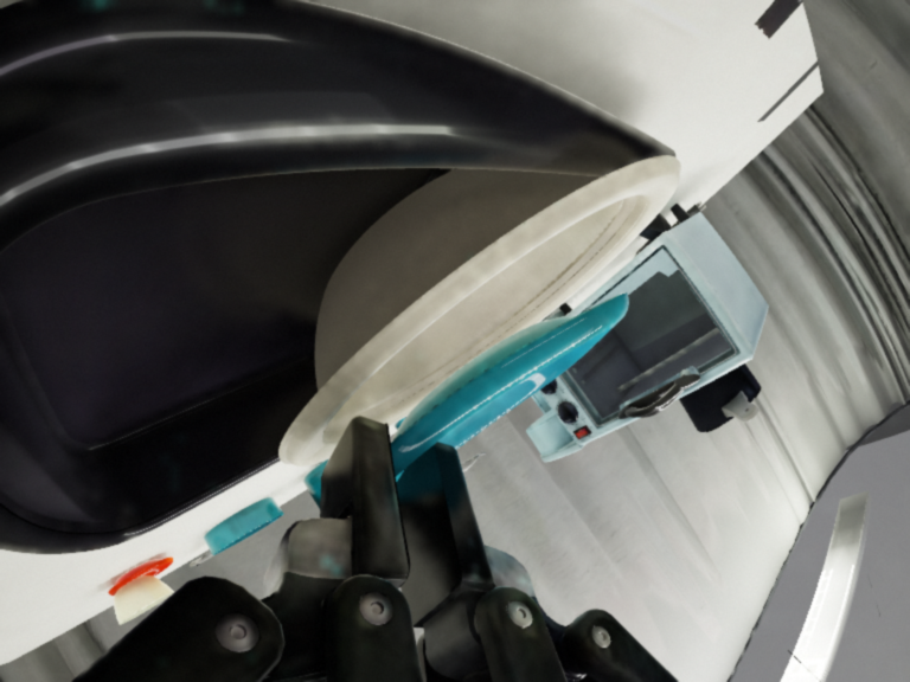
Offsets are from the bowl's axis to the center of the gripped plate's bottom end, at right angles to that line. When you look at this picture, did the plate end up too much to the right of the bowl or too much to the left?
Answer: left
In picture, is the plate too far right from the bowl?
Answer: No
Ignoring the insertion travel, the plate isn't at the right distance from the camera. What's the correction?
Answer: Move it farther from the camera.
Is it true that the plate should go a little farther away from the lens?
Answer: Yes
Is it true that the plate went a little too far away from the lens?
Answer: No
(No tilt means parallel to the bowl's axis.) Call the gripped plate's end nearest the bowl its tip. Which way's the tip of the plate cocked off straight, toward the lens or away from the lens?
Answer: Away
